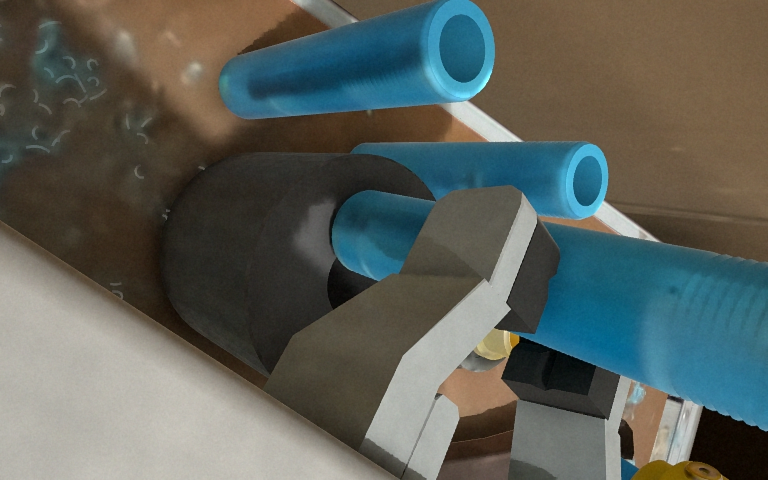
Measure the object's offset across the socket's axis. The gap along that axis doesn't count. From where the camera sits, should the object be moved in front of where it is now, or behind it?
behind

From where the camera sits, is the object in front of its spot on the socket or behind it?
in front

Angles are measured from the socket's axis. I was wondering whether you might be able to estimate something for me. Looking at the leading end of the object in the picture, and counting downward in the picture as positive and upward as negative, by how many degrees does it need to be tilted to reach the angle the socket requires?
+3°

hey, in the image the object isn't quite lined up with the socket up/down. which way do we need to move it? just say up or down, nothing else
down

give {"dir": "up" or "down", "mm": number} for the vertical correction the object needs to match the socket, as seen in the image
{"dir": "down", "mm": 13.0}
